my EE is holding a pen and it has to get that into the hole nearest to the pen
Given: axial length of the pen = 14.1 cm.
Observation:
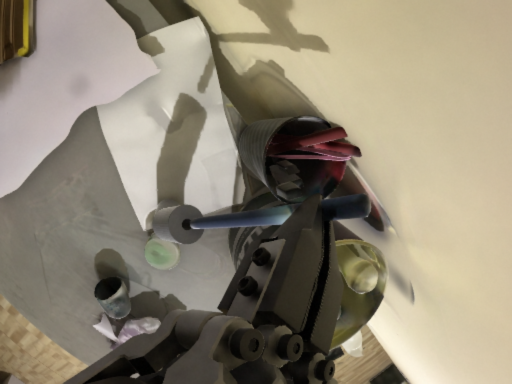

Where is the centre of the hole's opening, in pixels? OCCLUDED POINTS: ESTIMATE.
(187, 224)

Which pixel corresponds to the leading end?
(194, 223)

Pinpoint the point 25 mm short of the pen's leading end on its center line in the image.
(208, 222)

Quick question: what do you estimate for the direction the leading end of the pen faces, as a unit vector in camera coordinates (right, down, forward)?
[-0.62, 0.14, 0.77]

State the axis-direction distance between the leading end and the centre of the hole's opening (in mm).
10.3

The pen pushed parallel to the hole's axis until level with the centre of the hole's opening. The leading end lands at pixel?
(189, 223)

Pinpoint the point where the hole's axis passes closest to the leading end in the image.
(192, 224)

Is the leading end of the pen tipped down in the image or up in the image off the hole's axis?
Down

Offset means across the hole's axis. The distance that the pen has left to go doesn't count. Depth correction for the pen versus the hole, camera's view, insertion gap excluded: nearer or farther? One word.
nearer

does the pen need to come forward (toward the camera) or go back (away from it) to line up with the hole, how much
forward, 2.0 mm

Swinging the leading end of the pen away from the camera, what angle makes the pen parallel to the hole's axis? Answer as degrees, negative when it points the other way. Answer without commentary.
1

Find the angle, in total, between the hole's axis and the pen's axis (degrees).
2
